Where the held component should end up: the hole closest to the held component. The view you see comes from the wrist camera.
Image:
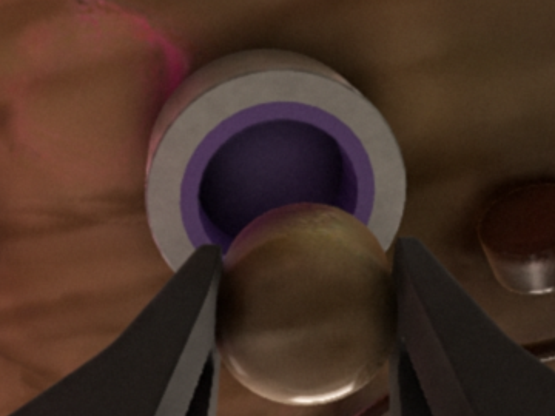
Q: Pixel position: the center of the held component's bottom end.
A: (304,282)
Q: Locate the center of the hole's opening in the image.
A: (278,197)
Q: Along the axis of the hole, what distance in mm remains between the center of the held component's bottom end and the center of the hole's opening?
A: 33.4 mm
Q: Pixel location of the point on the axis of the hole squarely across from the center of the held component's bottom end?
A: (307,267)
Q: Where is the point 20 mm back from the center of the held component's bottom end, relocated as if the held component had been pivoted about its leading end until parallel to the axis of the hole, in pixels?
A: (329,343)
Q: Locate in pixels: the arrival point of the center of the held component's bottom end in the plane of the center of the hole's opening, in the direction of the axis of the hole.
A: (276,210)
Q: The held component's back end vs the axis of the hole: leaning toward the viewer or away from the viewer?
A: toward
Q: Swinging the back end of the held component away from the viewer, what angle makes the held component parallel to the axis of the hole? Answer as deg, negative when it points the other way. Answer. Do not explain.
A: 11
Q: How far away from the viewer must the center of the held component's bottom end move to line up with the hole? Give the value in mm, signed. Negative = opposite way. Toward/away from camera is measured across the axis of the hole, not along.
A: -2.3
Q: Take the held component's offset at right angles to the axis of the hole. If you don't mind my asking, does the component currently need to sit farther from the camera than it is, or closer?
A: closer
